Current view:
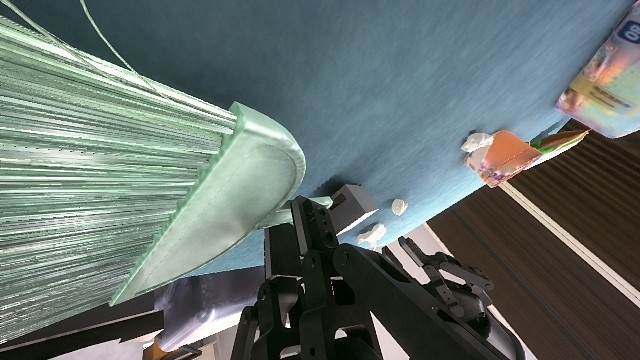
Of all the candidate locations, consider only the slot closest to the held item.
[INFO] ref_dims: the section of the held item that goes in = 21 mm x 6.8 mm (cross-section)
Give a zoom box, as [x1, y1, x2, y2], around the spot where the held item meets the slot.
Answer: [260, 130, 360, 230]
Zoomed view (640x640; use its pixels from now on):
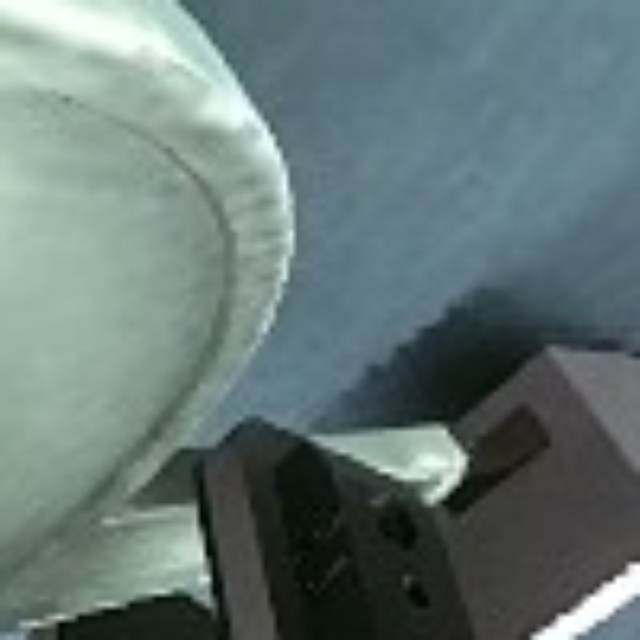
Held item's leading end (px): [430, 478]
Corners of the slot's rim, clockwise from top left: [426, 480], [525, 400], [554, 441], [452, 520]
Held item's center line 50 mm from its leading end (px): [210, 518]
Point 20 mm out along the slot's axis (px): [436, 467]
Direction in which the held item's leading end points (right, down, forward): [0.51, 0.02, 0.86]

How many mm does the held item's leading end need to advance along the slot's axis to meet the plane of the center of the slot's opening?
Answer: Can't tell exactly at this size: about 15 to 36 mm. A closer look would settle it.
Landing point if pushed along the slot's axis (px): [500, 469]

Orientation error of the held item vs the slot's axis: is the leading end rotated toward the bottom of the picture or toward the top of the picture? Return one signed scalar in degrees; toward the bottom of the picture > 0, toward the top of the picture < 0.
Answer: -1

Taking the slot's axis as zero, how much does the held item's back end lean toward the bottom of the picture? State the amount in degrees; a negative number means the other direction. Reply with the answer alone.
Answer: 1

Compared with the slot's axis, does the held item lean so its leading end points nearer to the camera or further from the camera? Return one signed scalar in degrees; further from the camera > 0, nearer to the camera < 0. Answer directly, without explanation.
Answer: -3

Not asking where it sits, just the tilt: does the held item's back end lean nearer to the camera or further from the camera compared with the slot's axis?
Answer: Further

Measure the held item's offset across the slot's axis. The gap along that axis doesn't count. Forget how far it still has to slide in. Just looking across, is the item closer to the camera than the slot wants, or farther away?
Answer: closer

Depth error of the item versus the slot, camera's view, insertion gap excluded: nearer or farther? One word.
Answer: nearer
